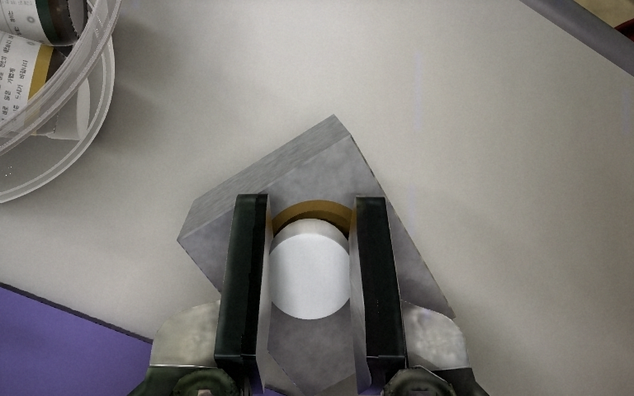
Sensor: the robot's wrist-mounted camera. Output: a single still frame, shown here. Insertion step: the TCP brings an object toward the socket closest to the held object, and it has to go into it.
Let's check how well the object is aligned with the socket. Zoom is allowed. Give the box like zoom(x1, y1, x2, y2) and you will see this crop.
zoom(220, 170, 400, 350)
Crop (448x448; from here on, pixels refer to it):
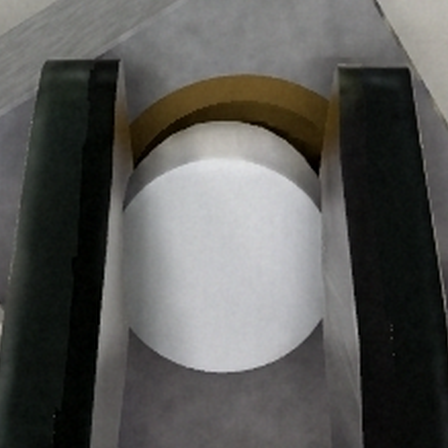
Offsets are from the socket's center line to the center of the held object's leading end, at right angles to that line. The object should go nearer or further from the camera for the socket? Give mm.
Further, 0.7 mm.
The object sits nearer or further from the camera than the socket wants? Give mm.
Nearer, 0.7 mm.
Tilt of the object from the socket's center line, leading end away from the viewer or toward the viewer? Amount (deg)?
Away, 8°
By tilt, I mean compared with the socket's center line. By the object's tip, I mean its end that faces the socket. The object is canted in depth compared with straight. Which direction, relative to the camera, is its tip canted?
Away from the camera
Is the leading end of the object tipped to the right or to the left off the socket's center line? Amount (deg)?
Right, 5°
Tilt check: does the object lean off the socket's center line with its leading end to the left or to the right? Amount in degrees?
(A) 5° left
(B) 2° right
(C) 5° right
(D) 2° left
C
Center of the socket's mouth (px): (239, 209)
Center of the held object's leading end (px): (225, 216)
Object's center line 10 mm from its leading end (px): (223, 254)
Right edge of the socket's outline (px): (351, 184)
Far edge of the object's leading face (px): (243, 308)
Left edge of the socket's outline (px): (125, 233)
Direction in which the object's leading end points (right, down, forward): [0.01, -0.22, 0.97]
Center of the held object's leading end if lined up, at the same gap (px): (241, 219)
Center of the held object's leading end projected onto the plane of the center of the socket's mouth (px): (223, 205)
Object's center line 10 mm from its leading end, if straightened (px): (234, 266)
